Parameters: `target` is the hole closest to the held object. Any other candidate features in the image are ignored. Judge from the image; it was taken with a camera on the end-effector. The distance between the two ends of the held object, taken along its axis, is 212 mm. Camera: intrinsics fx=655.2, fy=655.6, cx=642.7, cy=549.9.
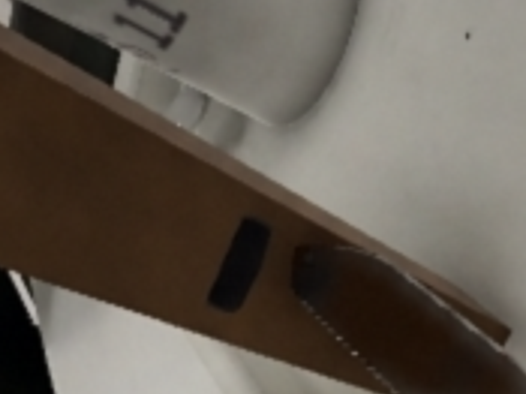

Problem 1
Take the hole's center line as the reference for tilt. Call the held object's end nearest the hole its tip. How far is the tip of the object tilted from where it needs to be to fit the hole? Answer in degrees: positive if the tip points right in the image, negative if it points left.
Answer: -2°
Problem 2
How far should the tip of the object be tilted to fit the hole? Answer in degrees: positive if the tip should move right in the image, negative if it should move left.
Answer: +2°
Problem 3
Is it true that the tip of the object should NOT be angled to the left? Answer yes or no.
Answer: yes
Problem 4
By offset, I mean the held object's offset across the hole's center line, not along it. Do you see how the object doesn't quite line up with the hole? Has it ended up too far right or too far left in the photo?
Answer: It's ended up too far right.
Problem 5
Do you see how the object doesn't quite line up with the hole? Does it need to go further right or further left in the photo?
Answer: It needs to go further left.
